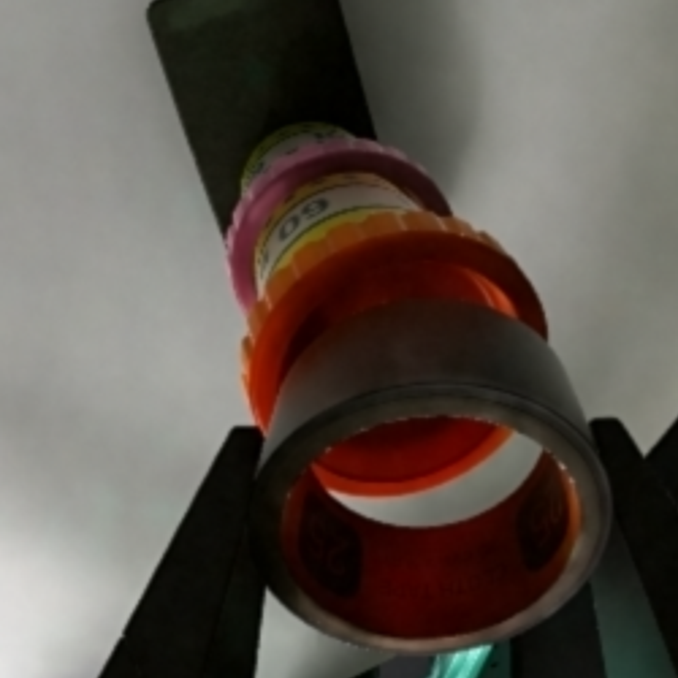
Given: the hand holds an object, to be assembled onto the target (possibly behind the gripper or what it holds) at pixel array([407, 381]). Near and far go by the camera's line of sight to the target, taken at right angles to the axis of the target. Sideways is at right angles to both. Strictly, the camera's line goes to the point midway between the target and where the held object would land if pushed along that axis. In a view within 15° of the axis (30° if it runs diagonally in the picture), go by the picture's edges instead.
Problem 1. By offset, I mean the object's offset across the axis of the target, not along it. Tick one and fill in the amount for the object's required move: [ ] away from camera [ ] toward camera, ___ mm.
Toward camera, 5 mm

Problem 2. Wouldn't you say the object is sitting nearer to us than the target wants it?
No

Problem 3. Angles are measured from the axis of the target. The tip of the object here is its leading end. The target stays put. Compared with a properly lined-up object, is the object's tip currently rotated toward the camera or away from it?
The tip is rotated 10° away from the camera.

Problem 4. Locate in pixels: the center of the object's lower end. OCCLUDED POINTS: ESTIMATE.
[425, 433]

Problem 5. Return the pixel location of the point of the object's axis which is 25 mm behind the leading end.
[433, 539]

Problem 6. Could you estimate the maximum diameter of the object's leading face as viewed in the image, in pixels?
302 px

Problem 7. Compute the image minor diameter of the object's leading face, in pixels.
247 px

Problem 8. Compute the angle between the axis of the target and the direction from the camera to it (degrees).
36 degrees

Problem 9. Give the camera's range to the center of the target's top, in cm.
12.0 cm

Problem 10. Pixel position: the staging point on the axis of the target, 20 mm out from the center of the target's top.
[448, 457]

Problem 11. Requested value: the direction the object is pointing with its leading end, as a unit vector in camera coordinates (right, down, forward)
[-0.03, -0.26, 0.97]

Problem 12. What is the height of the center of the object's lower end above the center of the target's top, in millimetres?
7 mm

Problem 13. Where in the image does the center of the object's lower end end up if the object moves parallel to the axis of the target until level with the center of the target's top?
[412, 407]
